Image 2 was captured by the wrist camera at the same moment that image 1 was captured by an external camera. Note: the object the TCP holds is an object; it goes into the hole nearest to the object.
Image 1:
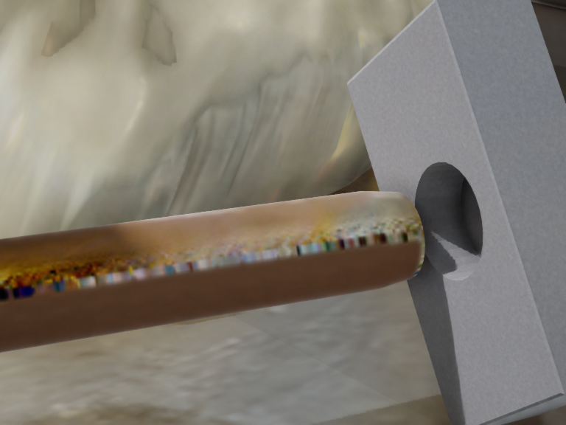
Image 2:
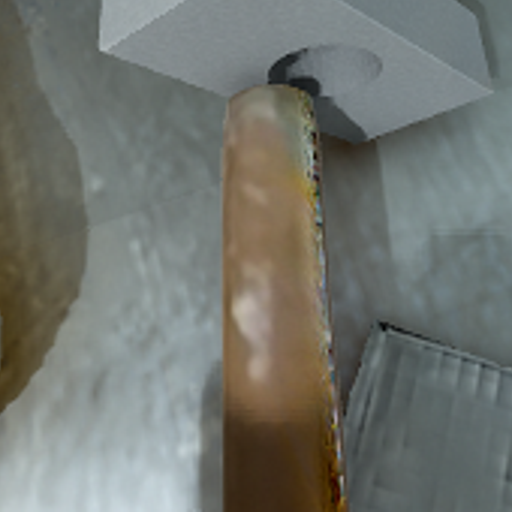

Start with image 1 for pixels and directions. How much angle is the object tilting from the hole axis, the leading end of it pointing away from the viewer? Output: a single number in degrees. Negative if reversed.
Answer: 0
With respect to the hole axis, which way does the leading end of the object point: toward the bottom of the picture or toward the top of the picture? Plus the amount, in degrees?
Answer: 1 degree down
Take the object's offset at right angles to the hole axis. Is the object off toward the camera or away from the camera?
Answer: away from the camera
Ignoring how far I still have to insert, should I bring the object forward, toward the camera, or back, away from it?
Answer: I should bring it forward.
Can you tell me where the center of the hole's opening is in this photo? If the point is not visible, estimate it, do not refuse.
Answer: [447, 222]
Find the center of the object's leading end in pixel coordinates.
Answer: [406, 235]
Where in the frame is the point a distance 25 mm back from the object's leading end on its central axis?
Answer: [327, 248]
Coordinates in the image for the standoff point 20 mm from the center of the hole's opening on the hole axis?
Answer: [383, 234]
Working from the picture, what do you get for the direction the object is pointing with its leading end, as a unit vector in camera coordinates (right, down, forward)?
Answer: [0.89, -0.13, 0.44]
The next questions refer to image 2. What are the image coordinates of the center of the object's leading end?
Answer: [269, 98]
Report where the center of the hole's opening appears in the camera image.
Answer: [325, 73]
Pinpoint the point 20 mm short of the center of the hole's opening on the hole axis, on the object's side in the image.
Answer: [332, 139]
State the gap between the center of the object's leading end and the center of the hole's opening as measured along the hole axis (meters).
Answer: 0.0015
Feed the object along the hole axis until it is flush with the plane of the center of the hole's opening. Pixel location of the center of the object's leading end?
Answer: [268, 93]
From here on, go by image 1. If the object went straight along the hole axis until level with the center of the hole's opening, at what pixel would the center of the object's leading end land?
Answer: [411, 234]
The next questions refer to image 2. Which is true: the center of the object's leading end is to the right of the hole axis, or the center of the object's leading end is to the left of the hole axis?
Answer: Left
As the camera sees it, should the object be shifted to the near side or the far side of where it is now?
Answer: the near side
